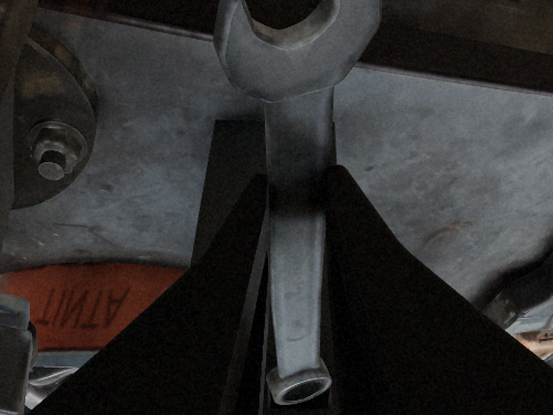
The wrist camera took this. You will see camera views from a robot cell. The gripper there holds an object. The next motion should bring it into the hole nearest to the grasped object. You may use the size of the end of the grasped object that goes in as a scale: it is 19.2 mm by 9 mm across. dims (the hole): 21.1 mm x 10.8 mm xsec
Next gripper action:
Twist the object 21° clockwise, as seen from its rear end. Then slide it straight in.
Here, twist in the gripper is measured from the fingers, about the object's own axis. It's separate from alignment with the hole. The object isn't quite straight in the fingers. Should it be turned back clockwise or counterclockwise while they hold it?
It should be turned back clockwise, 19 degrees.
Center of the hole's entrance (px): [299, 394]
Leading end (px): [298, 391]
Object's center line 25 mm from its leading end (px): [299, 362]
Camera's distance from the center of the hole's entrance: 21.0 cm
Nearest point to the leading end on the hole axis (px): [299, 390]
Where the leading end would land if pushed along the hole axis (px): [298, 394]
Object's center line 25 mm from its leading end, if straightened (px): [298, 362]
